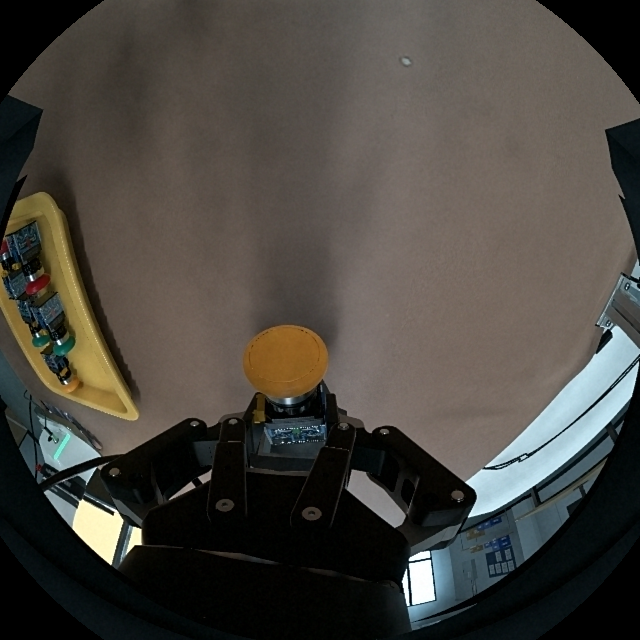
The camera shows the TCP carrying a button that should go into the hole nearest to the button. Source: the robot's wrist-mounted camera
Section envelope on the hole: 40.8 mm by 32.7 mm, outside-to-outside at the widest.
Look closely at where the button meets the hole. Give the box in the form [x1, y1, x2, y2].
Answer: [140, 240, 390, 490]
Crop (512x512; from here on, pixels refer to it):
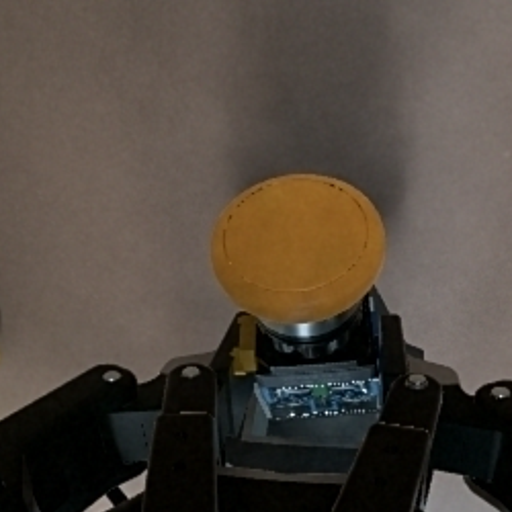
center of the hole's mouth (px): x=316, y=397
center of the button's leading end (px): x=322, y=378
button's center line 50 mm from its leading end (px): x=307, y=298
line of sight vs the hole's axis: 30.7 deg
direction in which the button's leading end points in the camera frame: [0.01, 0.72, 0.69]
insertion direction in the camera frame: [0.01, 0.82, 0.58]
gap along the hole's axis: 10.8 mm
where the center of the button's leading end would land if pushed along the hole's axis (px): x=325, y=394
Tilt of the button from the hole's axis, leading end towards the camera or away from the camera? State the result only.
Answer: away
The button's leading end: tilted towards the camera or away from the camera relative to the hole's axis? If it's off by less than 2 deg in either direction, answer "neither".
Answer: away
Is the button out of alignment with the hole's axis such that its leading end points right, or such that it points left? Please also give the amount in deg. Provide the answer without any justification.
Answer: right, 1.4 deg
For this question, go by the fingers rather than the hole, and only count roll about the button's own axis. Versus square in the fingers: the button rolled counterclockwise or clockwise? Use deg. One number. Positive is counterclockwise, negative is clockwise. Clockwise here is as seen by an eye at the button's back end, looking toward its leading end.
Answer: 6.6
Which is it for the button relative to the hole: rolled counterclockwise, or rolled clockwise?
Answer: counterclockwise
